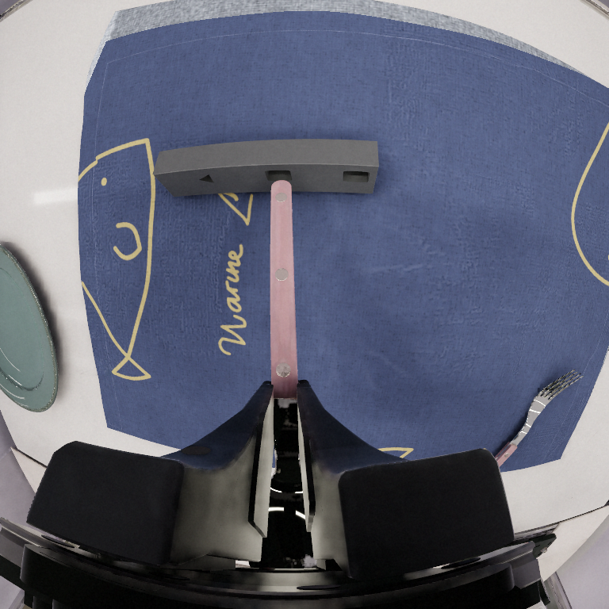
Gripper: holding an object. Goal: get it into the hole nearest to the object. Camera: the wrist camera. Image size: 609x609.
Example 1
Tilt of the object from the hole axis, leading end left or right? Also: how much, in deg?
left, 4 degrees
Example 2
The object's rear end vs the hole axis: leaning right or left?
right
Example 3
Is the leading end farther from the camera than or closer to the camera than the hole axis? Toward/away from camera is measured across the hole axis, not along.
closer
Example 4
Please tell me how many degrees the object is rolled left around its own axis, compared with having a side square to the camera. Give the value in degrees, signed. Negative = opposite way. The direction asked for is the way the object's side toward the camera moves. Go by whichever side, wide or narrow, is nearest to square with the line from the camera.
3
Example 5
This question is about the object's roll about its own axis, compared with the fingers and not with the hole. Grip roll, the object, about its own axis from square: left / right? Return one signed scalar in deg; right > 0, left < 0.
0
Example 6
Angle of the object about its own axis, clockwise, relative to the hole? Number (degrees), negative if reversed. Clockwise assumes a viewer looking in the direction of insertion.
6
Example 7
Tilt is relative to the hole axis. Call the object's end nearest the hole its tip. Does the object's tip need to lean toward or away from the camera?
It needs to lean toward the camera.
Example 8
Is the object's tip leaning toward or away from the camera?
It's leaning away from the camera.
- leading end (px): [281, 183]
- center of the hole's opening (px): [278, 175]
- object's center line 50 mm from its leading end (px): [281, 260]
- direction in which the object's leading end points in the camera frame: [-0.04, -0.95, 0.31]
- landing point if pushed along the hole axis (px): [282, 170]
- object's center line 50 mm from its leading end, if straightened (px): [273, 265]
